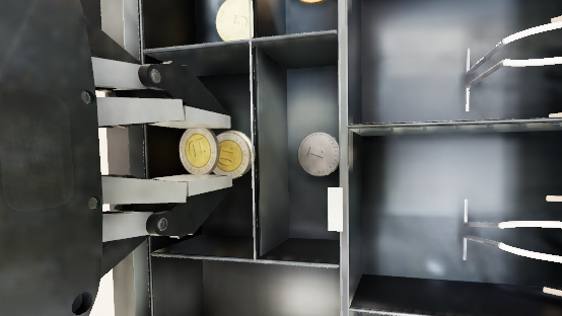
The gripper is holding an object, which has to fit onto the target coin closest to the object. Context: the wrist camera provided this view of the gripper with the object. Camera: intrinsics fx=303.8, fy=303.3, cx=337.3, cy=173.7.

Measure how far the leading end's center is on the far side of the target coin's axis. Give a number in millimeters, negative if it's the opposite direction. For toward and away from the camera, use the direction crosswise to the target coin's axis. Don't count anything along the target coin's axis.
8.9

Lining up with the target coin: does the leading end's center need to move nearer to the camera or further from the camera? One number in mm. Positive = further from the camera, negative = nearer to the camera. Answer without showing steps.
-8.9

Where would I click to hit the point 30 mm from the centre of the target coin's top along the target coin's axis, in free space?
x=191, y=155

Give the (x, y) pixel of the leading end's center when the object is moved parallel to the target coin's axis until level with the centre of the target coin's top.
x=213, y=151

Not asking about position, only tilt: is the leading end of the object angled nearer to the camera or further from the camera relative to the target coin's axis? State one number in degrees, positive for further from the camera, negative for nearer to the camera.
-10

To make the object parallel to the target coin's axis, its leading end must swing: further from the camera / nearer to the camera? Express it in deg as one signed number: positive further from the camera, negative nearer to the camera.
10

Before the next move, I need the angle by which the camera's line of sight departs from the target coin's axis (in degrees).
32°

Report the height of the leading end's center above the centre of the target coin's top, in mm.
11.8 mm

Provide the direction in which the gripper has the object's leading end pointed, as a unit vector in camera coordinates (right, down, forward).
[0.38, -0.07, 0.92]

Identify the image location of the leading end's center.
x=200, y=150

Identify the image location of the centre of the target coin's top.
x=227, y=155
